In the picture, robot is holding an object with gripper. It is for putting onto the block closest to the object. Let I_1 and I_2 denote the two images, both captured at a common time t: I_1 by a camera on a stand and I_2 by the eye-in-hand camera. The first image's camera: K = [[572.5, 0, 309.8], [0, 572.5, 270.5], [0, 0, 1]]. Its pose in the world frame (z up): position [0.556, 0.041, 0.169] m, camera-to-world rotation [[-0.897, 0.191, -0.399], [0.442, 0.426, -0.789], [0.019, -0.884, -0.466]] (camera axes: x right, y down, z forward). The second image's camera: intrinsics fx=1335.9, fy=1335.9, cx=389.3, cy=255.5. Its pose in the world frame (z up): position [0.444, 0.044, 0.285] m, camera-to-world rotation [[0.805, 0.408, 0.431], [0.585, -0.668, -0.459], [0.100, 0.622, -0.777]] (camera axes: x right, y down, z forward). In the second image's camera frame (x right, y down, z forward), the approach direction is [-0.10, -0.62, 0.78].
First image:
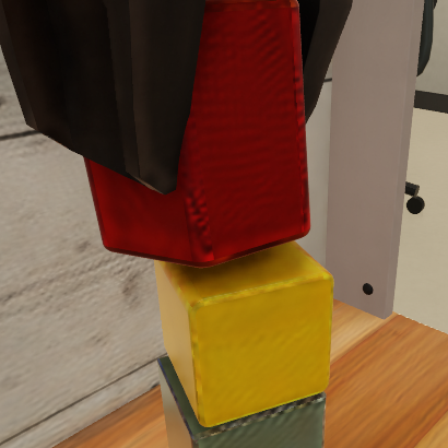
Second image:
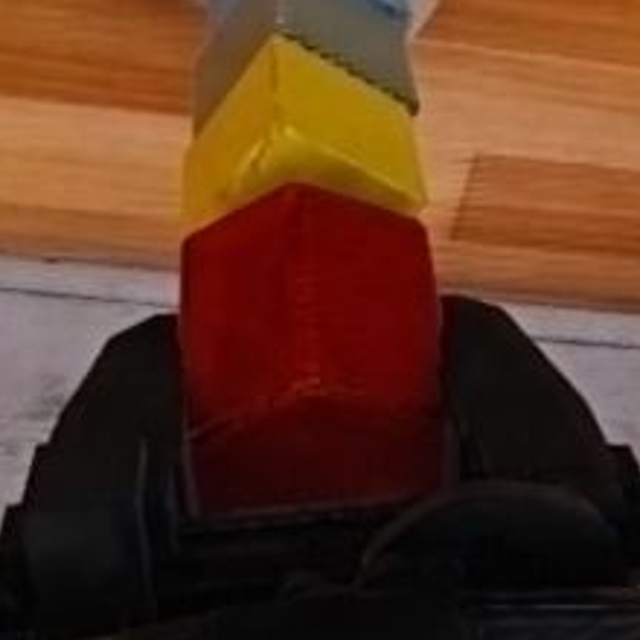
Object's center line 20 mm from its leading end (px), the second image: x=315, y=374
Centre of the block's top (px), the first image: x=239, y=254
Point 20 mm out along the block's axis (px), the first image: x=234, y=156
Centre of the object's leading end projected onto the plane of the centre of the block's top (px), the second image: x=306, y=260
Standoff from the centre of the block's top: 5 mm
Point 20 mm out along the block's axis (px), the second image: x=310, y=314
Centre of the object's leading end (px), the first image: x=213, y=225
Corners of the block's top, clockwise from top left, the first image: x=152, y=237, x=274, y=217, x=335, y=271, x=191, y=303
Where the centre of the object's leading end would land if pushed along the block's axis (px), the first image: x=214, y=247
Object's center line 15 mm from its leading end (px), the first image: x=203, y=151
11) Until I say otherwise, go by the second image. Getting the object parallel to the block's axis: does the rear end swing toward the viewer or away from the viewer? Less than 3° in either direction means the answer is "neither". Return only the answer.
Toward
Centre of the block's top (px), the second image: x=303, y=231
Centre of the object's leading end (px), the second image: x=307, y=279
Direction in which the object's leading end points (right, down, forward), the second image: [-0.10, -0.68, 0.72]
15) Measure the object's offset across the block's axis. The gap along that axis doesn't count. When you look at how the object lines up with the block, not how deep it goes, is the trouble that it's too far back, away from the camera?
Yes
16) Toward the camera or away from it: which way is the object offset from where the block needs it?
Away
